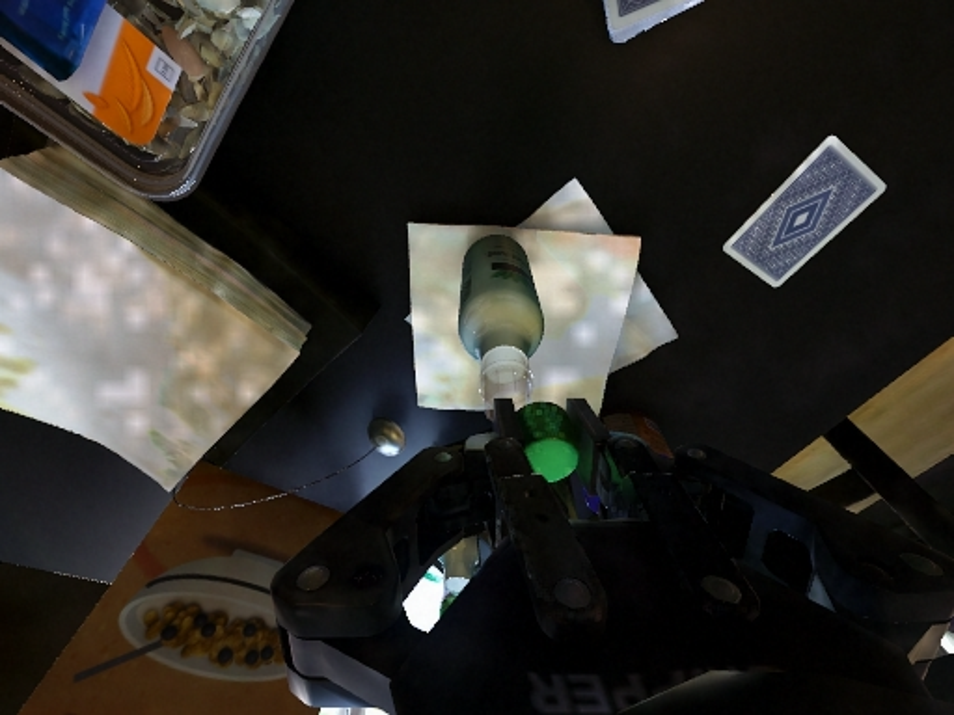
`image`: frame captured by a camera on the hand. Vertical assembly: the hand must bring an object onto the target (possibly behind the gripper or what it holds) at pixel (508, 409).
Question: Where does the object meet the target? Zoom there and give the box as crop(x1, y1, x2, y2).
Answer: crop(460, 350, 650, 540)
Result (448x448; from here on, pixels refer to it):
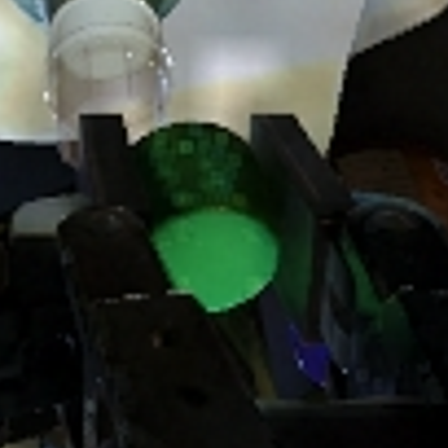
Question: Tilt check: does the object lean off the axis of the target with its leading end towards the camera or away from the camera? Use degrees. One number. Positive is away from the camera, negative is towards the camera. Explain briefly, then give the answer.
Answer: Leading end at (183,177)
10 mm back along its center line: (195,218)
If it were straight, that would be at (191,220)
The difference has a component of 1.5 px towards the camera
At about 4.31 px/mm, that's 1.5 / 4.31 = 0.3 mm
Its back end leans asin(0.3 / 10) = 2° that way, so its leading end points away from the camera
Answer: 2
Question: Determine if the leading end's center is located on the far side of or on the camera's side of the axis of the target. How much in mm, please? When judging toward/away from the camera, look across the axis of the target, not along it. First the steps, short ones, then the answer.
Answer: Leading end at (183,177), target at (114,139)
Gap along the axis ≈ 8.7 mm
Pushed straight on, it lands at (178,143)
Its miss has a component of 11.5 px away from the camera
Scale that way ≈ 4.2 px/mm
Offset = 11.5 / 4.2 = 2.7 mm
Answer: far side, 2.7 mm
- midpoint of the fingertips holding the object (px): (183,163)
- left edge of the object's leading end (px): (111,189)
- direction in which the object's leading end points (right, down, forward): [-0.06, -0.53, 0.85]
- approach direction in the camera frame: [0.00, -0.57, 0.82]
